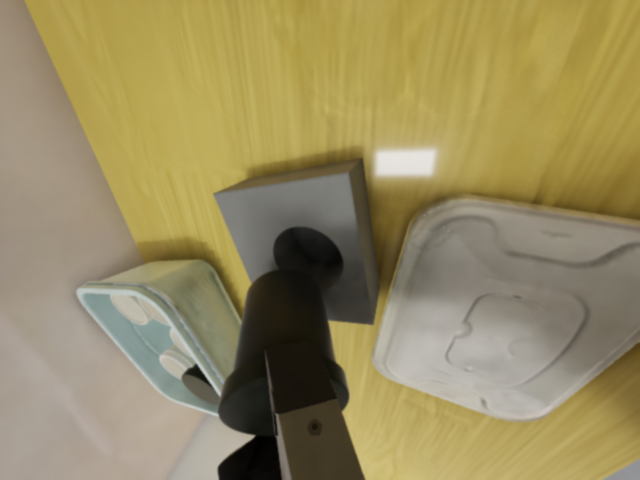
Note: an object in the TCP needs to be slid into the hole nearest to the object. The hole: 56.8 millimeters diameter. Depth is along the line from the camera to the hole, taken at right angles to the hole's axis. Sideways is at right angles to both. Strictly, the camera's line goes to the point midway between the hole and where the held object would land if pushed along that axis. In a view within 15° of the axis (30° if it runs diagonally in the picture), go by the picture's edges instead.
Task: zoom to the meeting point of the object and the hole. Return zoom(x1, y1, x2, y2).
zoom(210, 220, 380, 390)
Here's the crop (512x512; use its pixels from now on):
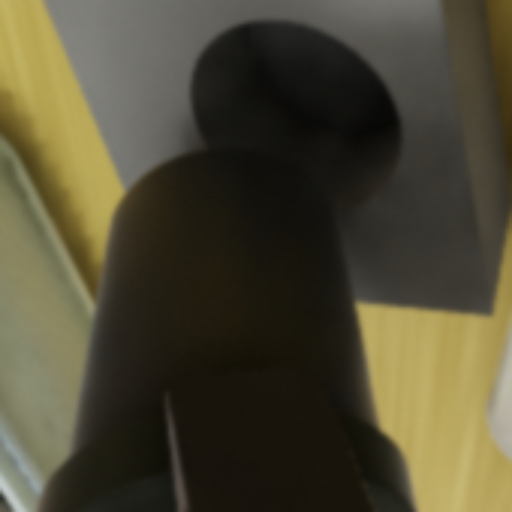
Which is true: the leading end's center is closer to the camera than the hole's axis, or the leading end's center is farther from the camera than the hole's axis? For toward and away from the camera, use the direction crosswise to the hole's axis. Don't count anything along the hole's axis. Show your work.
Leading end at [227, 230], hole at [291, 122]
Gap along the axis ≈ 19.1 mm
Pushed straight in, it lands at [258, 182]
Its miss has a component of 68.5 px farther from the camera
Scale that way ≈ 2.79 px/mm
Offset = 68.5 / 2.79 = 24.6 mm
=> farther
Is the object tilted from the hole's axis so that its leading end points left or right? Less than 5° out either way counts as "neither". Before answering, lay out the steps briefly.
Leading end at [227, 230]
30 mm back along its center line: [228, 333]
If it were straight, that would be at [164, 324]
The difference has a component of 58.0 px right
At about 4.69 px/mm, that's 58.0 / 4.69 = 12.4 mm
Its rear end leans asin(12.4 / 30) = 24° that way, so its leading end points left
=> left
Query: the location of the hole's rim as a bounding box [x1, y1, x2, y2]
[191, 20, 402, 211]
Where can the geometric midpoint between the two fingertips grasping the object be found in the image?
[216, 490]
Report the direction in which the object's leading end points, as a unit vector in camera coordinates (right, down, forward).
[-0.13, -0.53, 0.84]
